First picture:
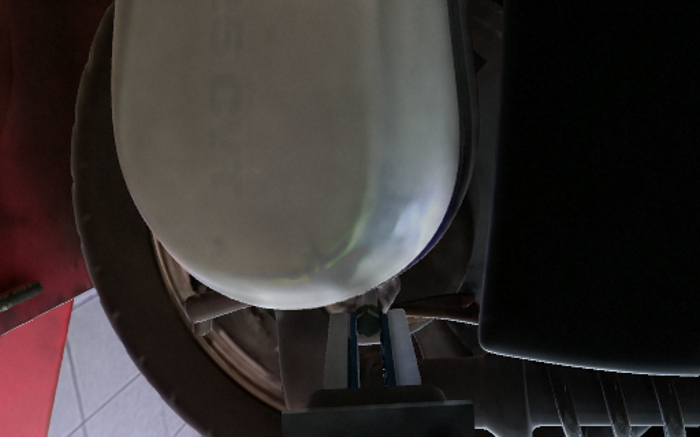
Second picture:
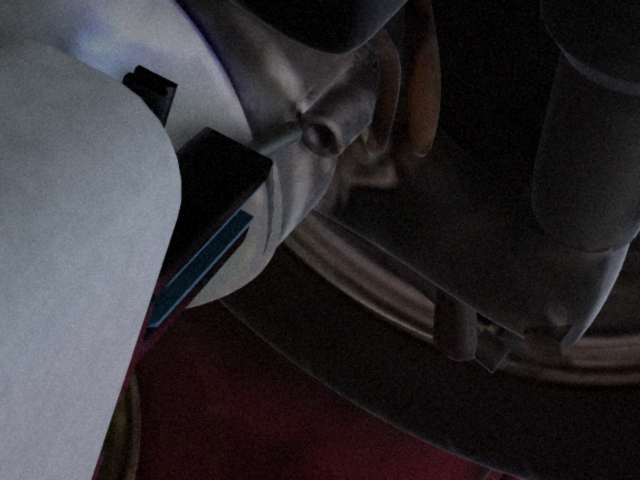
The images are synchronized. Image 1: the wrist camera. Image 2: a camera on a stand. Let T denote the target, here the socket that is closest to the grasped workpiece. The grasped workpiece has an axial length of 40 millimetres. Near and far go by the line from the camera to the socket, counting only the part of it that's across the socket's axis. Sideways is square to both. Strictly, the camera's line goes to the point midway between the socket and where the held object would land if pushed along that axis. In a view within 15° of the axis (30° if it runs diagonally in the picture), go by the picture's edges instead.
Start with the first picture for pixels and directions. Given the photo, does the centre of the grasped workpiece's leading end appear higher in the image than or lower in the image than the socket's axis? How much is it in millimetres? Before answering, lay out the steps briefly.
Leading end at (370, 293), socket at (371, 303)
Gap along the axis ≈ 3.1 mm
Pushed straight in, it lands at (371, 290)
Its miss has a component of 13.2 px toward the top of the picture
Scale that way ≈ 2.16 px/mm
Offset = 13.2 / 2.16 = 6.1 mm
Answer: Higher, 6.1 mm
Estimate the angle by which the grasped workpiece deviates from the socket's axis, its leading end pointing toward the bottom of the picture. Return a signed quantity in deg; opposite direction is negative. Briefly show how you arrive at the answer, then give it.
Leading end at (370, 293)
30 mm back along its center line: (368, 316)
If it were straight, that would be at (349, 324)
The difference has a component of 9.2 px toward the top of the picture
At about 2.47 px/mm, that's 9.2 / 2.47 = 3.7 mm
Its rear end leans asin(3.7 / 30) = 7° that way, so its leading end points toward the bottom of the picture
Answer: 7
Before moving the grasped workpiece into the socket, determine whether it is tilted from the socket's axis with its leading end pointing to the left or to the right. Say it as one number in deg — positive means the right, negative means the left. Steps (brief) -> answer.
Leading end at (370, 293)
30 mm back along its center line: (368, 316)
If it were straight, that would be at (349, 324)
The difference has a component of 18.0 px to the right
At about 2.63 px/mm, that's 18.0 / 2.63 = 6.8 mm
Its rear end leans asin(6.8 / 30) = 13° that way, so its leading end points to the left
Answer: -13
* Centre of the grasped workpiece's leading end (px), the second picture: (294, 130)
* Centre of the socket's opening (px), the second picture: (319, 136)
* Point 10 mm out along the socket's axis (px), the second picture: (299, 156)
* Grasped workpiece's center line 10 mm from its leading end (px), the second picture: (272, 141)
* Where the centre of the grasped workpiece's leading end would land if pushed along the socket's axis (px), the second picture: (301, 124)
